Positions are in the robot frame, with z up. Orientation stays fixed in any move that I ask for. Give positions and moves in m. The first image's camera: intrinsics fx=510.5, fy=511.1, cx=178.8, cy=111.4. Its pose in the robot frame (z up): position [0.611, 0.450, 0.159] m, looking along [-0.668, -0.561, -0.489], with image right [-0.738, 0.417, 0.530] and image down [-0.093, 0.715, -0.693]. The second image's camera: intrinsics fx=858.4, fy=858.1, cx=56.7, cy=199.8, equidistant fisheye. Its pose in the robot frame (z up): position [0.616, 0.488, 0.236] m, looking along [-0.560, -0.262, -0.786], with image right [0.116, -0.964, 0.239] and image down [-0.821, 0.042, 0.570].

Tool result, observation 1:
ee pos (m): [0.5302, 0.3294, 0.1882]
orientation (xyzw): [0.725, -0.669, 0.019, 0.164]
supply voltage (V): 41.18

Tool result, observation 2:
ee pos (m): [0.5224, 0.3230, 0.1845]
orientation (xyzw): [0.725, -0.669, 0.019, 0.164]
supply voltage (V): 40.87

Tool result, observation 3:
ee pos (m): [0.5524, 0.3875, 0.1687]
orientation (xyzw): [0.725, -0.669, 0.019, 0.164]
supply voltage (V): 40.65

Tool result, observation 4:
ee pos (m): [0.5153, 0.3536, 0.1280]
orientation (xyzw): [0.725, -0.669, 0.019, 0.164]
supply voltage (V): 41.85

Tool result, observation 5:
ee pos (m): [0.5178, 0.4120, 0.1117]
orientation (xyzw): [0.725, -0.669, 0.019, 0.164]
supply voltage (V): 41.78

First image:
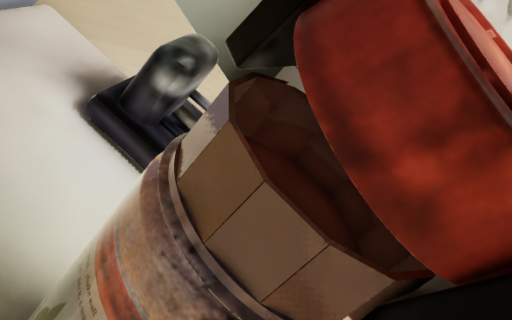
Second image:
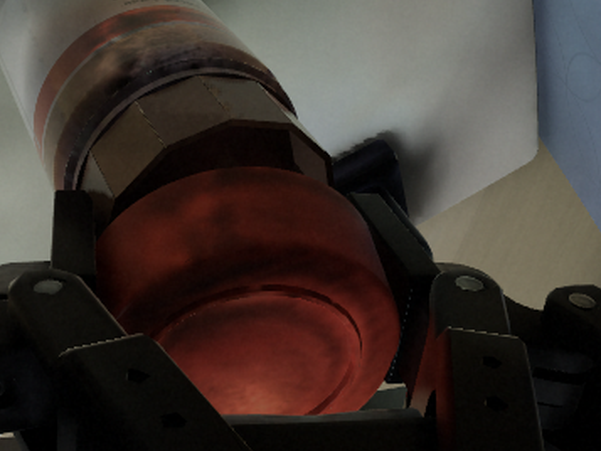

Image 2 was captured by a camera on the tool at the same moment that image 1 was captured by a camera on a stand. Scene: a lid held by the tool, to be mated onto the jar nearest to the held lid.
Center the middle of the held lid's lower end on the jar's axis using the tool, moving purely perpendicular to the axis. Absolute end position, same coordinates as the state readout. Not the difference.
[0.5238, 0.4105, 0.1117]
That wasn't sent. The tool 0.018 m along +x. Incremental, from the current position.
[0.0180, 0.0000, 0.0000]
